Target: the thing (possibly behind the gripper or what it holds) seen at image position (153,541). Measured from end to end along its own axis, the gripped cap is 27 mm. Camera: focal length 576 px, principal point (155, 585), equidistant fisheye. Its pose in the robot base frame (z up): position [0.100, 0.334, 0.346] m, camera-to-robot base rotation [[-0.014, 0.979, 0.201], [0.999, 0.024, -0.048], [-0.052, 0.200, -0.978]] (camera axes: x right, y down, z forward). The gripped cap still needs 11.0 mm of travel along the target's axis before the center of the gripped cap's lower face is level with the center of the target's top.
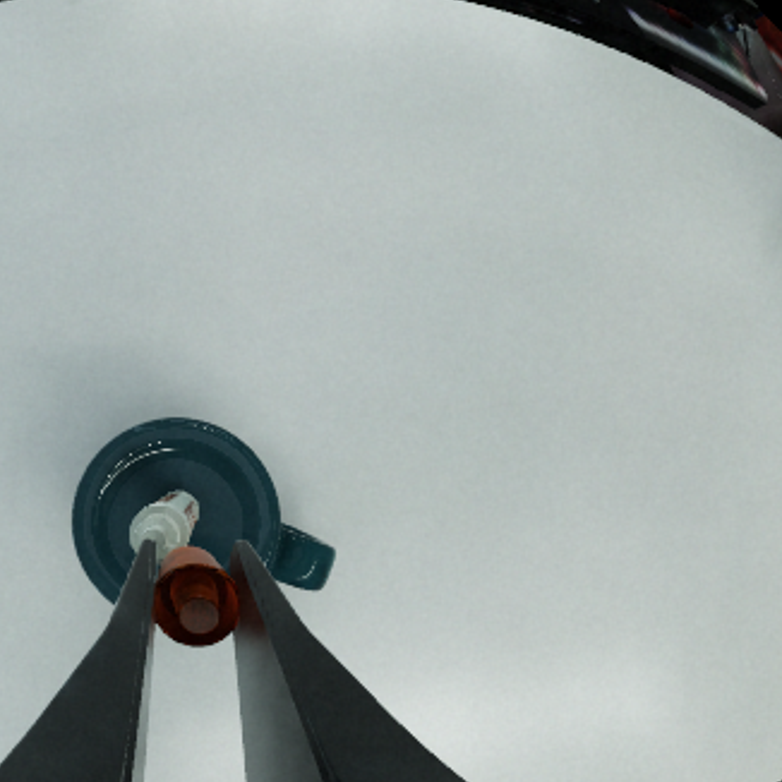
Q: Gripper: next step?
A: Swing the gripped cap's tail end 9° up in the image, pivoting on its leading end. Shift the gripped cap 9.4 mm left and 6.6 mm up in the image. Then guide it straight on.

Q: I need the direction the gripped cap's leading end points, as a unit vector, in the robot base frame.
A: [-0.15, -0.01, -0.99]

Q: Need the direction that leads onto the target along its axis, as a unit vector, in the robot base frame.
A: [0.00, 0.00, -1.00]

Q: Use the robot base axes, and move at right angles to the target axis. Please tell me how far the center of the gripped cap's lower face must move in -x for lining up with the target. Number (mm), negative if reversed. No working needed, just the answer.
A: +6.5

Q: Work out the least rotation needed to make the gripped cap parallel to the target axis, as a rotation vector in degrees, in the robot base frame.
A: [1, -9, 0]
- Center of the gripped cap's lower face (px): (189, 574)
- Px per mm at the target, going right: 3.9
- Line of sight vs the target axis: 8°
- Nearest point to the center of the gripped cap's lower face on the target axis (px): (150, 547)
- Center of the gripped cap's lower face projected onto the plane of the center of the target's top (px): (189, 567)
